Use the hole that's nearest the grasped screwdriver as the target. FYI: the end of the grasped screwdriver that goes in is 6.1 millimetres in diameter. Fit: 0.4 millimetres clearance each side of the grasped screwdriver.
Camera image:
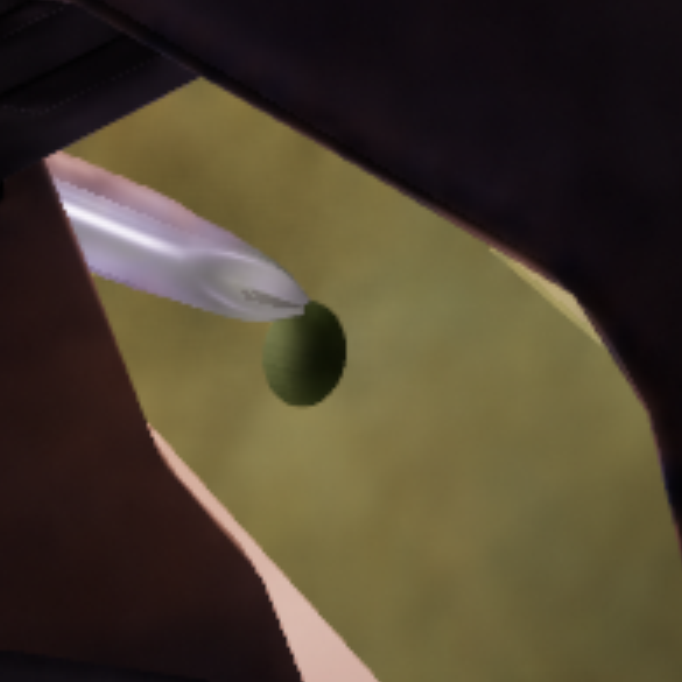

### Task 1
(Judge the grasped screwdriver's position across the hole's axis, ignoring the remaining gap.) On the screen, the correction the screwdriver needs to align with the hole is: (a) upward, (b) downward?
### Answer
(b) downward
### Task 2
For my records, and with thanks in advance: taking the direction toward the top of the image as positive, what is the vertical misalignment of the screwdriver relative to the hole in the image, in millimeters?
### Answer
+3.0 mm
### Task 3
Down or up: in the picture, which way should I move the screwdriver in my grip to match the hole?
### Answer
down
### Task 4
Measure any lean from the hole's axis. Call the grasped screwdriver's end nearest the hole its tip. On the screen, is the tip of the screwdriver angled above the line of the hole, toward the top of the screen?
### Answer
No
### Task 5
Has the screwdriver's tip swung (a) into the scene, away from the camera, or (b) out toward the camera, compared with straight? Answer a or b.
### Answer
b
